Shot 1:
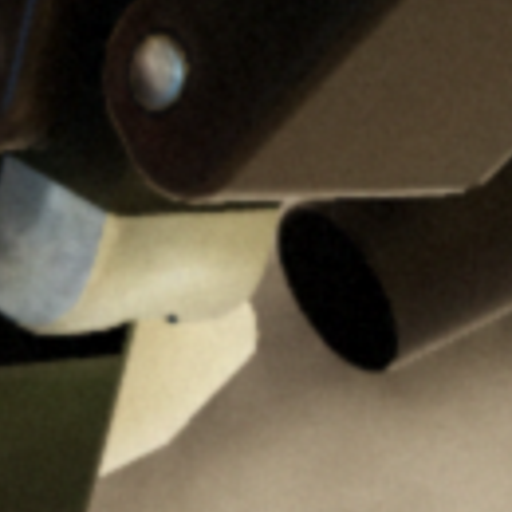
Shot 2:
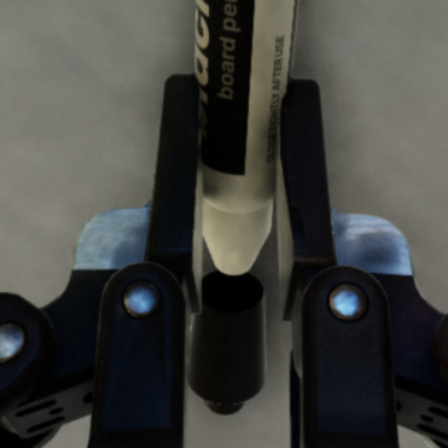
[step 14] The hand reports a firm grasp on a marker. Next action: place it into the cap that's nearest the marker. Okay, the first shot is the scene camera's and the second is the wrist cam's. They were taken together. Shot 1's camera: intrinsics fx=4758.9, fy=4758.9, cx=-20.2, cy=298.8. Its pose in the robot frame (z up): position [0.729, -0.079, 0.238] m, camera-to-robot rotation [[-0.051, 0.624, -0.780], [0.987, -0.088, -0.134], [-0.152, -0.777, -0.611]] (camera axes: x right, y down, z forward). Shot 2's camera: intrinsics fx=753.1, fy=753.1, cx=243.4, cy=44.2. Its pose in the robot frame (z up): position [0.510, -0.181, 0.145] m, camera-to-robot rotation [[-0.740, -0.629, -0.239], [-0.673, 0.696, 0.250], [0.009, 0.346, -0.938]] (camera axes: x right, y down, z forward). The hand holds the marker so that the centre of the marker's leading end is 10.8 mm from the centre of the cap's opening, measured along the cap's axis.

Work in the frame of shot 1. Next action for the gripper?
Tilt the marker's rear end 5° down in the image and 5° farther from the camera, pivoting on its leading end. Shift the marker 0.0031 m down in the image and 0.0027 m farther from the camera. Then guide it straight in.
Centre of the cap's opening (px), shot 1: (340, 287)
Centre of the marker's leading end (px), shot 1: (223, 310)
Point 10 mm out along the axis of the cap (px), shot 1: (240, 348)
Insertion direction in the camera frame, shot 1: [0.79, -0.47, 0.39]
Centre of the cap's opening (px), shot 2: (230, 291)
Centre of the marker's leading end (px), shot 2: (233, 261)
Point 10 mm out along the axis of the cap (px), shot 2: (232, 252)
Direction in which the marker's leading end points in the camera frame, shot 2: [-0.05, 0.89, 0.46]
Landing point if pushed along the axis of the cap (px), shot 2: (231, 303)
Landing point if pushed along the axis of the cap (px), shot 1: (332, 244)
